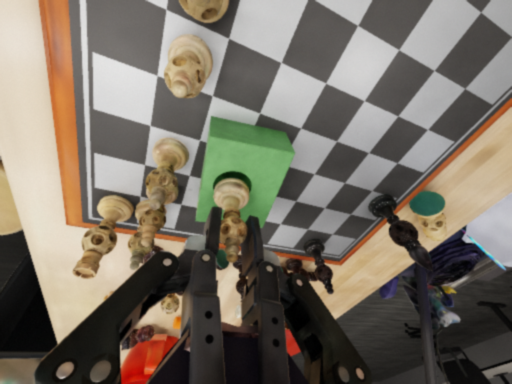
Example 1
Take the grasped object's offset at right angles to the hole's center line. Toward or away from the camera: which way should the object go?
Toward the camera
